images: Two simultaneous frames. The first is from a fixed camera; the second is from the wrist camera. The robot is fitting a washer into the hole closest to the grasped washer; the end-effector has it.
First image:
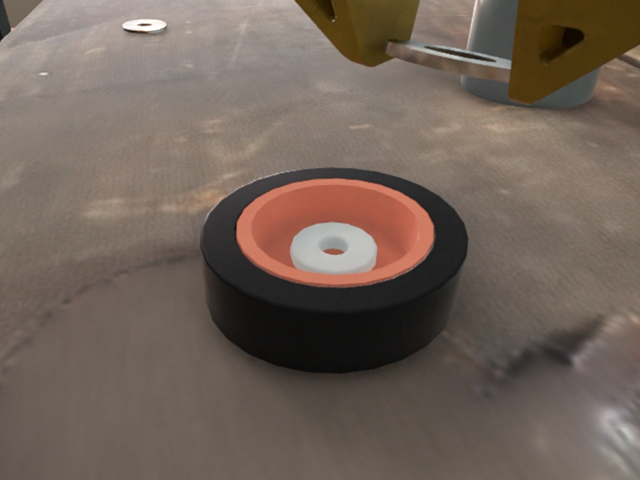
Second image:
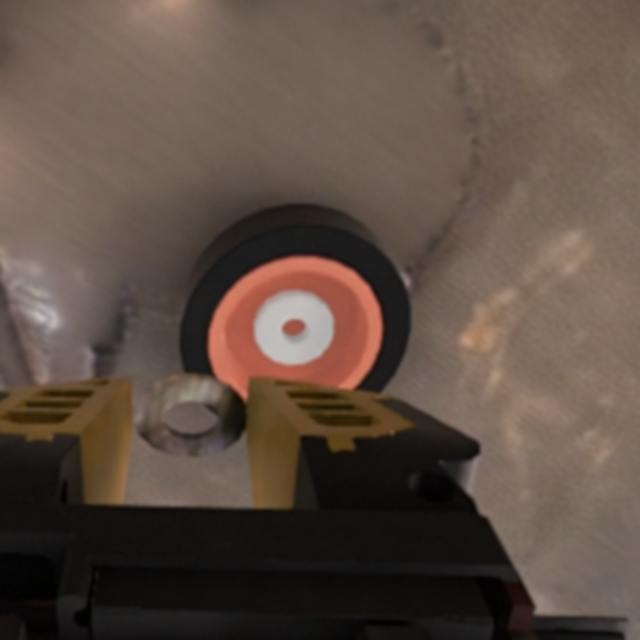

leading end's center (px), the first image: (457, 66)
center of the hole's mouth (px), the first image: (335, 223)
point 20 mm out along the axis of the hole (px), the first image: (339, 155)
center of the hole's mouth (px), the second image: (295, 340)
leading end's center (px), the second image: (191, 414)
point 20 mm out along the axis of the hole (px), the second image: (303, 376)
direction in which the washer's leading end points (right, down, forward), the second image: [0.03, -0.65, 0.76]
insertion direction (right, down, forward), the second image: [0.03, -0.47, 0.88]
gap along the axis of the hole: 50 mm
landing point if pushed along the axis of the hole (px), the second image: (192, 315)
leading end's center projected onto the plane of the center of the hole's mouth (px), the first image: (417, 287)
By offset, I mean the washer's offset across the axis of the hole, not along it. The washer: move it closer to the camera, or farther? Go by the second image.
Farther
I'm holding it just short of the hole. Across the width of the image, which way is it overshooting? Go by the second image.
To the left.
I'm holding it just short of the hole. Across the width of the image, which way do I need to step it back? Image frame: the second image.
To the right.
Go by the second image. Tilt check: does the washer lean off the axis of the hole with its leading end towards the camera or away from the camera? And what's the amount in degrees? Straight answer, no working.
towards, 12.0°
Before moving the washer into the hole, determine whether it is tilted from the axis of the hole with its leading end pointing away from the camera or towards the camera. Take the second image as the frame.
towards
